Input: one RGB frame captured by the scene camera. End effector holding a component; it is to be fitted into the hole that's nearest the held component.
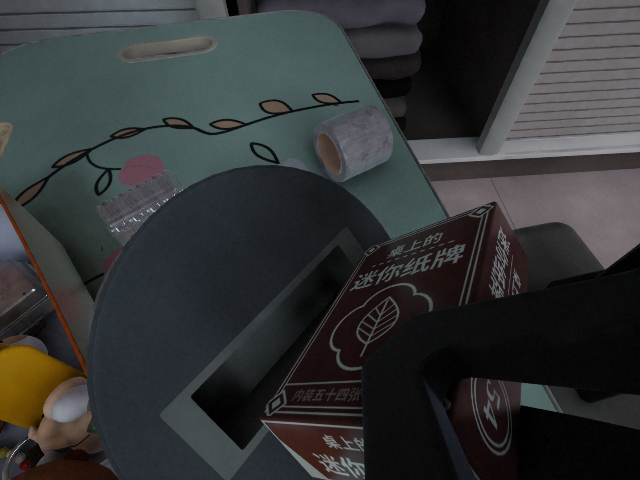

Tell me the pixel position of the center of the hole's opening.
(296, 334)
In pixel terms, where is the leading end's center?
(345, 338)
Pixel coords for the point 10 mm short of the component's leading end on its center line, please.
(374, 333)
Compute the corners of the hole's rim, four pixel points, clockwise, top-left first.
(338, 244), (371, 291), (242, 451), (189, 396)
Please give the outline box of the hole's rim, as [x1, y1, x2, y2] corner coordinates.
[189, 244, 371, 451]
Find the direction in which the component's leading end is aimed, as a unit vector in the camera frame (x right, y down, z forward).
[-0.69, 0.30, 0.66]
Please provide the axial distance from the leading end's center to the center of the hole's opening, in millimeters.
21.0
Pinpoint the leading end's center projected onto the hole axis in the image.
(335, 342)
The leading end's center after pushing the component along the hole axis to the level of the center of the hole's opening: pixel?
(304, 331)
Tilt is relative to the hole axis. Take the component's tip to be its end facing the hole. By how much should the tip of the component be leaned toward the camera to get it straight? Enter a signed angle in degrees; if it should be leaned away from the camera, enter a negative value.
-9°
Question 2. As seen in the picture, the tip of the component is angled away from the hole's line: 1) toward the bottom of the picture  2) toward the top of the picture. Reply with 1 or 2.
1
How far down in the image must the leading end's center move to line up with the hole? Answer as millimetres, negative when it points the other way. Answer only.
+1.5
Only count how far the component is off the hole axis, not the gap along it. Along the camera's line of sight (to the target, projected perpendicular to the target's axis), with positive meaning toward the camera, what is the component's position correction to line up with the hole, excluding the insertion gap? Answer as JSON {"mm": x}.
{"mm": 2.9}
